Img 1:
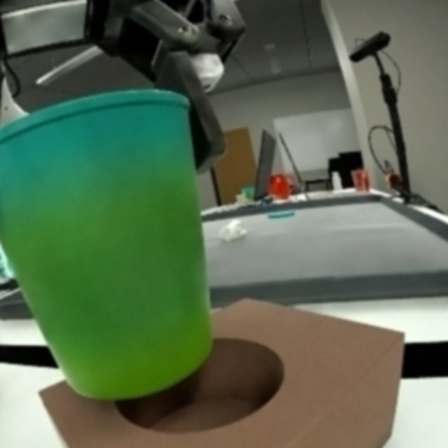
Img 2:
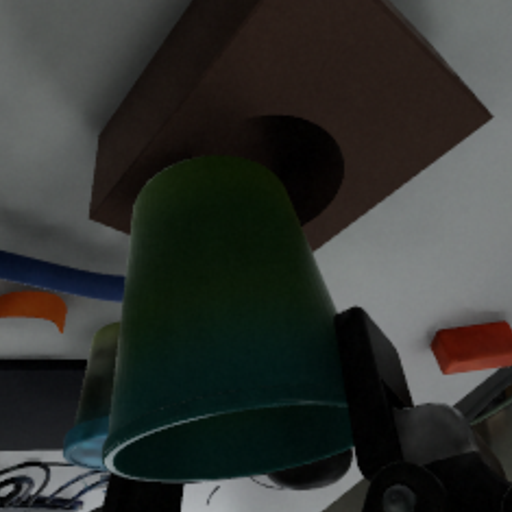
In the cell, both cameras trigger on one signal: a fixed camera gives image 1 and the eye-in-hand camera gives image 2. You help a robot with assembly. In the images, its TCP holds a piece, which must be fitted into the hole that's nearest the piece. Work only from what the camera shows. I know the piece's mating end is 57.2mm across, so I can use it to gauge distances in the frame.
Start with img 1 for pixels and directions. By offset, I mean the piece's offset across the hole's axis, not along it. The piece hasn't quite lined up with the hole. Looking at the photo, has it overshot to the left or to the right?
It has overshot to the left.
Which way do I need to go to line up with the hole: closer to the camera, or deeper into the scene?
Closer to the camera.
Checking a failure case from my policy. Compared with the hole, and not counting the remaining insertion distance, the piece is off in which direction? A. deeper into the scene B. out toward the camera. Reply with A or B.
A
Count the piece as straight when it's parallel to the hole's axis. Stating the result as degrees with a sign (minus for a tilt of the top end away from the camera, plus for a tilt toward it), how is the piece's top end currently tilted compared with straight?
+4°
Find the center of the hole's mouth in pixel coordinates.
(197, 376)
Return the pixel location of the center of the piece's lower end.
(138, 356)
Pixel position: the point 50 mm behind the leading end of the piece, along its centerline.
(98, 212)
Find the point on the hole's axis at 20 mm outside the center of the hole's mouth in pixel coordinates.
(186, 322)
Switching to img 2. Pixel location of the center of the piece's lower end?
(210, 209)
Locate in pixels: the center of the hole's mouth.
(263, 185)
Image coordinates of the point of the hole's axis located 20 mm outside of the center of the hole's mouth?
(272, 226)
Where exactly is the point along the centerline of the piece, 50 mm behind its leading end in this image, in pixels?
(231, 346)
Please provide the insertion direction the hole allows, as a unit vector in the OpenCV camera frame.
[-0.10, -0.74, 0.66]
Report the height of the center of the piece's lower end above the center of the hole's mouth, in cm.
0.9 cm
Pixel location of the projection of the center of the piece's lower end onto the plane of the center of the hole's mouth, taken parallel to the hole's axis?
(208, 190)
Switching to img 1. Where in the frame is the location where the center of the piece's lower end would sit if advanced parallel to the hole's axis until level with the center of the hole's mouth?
(144, 378)
